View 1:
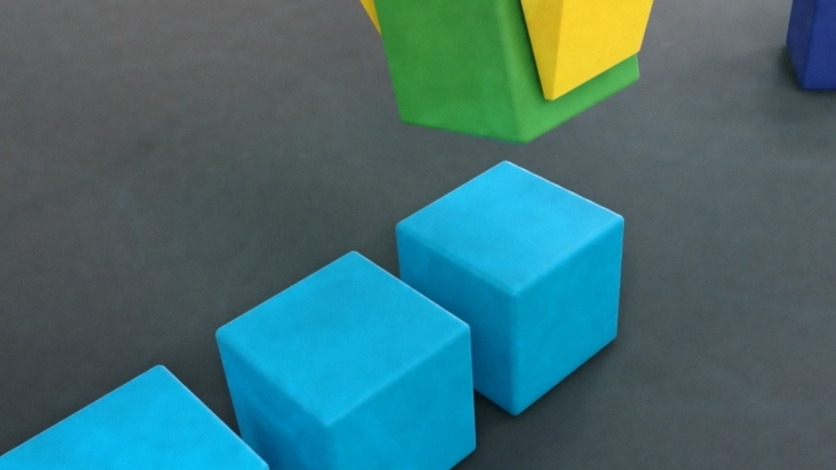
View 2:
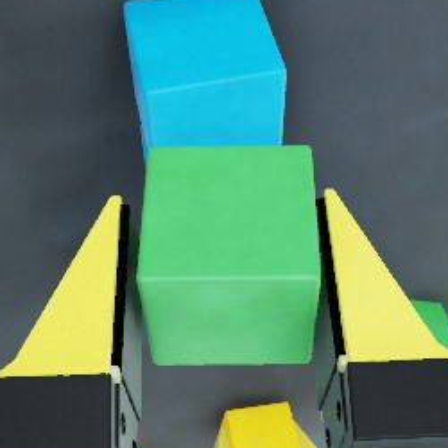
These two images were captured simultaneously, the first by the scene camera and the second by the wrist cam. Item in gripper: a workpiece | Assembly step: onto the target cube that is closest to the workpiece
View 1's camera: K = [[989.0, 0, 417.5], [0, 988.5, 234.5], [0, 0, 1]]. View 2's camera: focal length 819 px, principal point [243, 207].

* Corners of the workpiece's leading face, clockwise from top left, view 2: [147, 143], [311, 142], [303, 238], [161, 239]
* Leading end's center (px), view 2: [231, 194]
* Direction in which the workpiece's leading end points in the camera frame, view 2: [-0.01, -0.79, 0.61]
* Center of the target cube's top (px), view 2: [218, 132]
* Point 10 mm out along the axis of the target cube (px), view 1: [507, 173]
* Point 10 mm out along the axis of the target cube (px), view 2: [228, 166]
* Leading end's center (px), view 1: [518, 103]
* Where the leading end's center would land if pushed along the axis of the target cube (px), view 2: [208, 117]
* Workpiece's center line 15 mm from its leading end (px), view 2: [230, 257]

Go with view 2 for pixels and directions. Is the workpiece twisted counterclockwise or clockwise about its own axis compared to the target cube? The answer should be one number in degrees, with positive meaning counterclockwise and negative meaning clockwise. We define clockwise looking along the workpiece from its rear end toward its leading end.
1

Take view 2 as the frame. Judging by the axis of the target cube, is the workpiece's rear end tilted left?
Yes

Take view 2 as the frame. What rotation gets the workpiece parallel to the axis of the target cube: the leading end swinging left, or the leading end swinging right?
Left
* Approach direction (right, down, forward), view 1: [0.07, 0.80, 0.59]
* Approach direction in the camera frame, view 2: [-0.23, -0.78, 0.58]

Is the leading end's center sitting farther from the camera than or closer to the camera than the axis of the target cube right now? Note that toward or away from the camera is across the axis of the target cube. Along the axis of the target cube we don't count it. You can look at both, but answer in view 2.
Closer

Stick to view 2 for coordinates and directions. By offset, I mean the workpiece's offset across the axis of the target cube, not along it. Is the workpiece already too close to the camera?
Yes
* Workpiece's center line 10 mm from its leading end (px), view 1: [509, 47]
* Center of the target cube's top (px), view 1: [508, 219]
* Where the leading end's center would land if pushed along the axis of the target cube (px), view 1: [519, 203]
